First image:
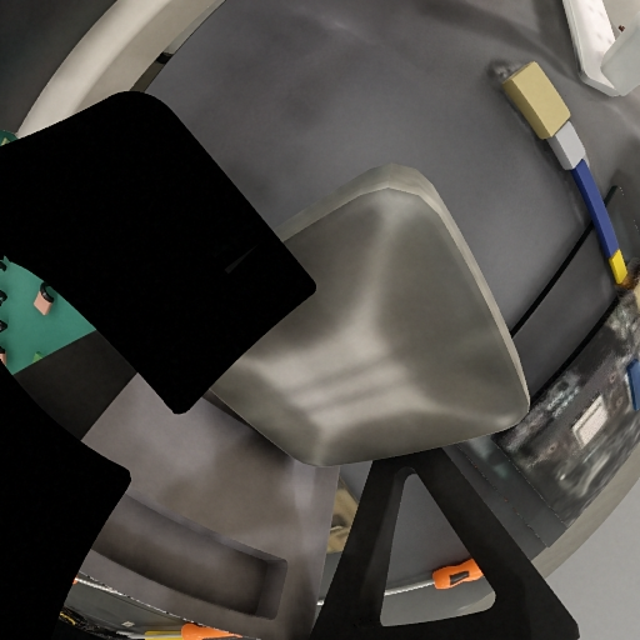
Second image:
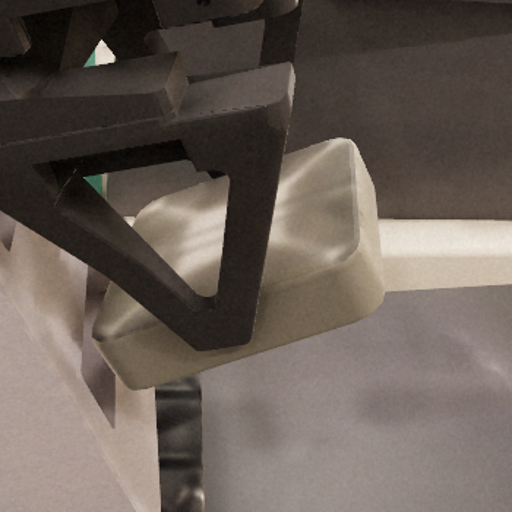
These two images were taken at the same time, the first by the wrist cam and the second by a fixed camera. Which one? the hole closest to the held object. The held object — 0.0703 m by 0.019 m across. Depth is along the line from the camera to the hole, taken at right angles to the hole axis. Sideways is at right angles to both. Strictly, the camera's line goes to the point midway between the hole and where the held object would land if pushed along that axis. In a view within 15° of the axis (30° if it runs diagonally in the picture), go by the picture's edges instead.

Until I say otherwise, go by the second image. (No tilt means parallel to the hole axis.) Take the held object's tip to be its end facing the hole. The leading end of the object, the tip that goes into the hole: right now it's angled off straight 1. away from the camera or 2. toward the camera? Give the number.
1

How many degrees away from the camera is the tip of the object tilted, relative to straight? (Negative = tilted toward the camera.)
15°

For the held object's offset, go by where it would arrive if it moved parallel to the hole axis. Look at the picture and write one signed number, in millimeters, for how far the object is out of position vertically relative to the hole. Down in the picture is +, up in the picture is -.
-6 mm

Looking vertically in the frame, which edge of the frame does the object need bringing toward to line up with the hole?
The bottom edge

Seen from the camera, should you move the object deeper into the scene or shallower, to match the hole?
Deeper

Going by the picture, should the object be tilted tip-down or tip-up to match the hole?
tip-down
